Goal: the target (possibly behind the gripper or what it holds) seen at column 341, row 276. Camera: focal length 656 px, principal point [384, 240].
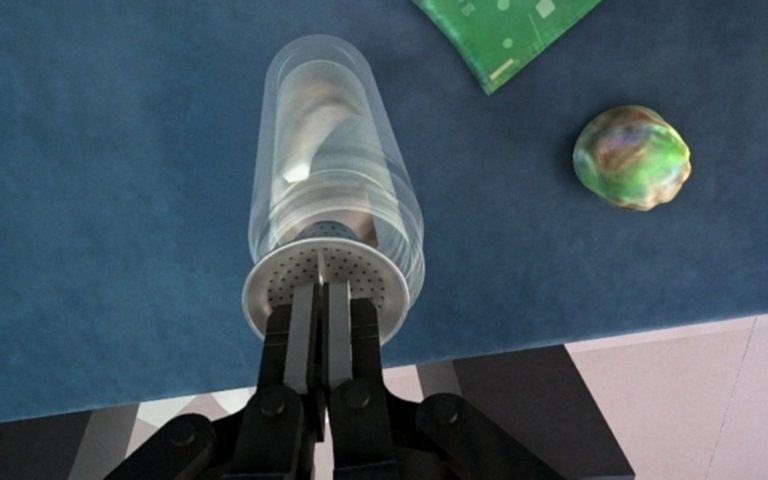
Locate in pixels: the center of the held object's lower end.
[327, 246]
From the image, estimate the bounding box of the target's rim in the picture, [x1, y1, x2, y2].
[265, 210, 415, 335]
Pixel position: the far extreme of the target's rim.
[347, 335]
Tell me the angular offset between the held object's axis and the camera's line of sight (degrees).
37
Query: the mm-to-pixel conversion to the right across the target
3.1
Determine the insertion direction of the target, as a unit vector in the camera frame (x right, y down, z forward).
[-0.12, -0.50, 0.86]
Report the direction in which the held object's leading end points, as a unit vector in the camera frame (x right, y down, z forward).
[-0.06, -0.59, 0.81]
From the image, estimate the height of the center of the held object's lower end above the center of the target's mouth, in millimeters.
2.6
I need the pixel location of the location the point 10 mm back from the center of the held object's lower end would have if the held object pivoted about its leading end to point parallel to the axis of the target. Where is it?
[329, 264]
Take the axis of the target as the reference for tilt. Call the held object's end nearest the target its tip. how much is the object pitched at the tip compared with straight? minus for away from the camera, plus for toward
+5°
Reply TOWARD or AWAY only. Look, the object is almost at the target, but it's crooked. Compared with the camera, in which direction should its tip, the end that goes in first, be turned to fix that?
AWAY
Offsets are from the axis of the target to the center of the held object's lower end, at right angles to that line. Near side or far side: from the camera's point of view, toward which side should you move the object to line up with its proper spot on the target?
Far side
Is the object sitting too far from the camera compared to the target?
No
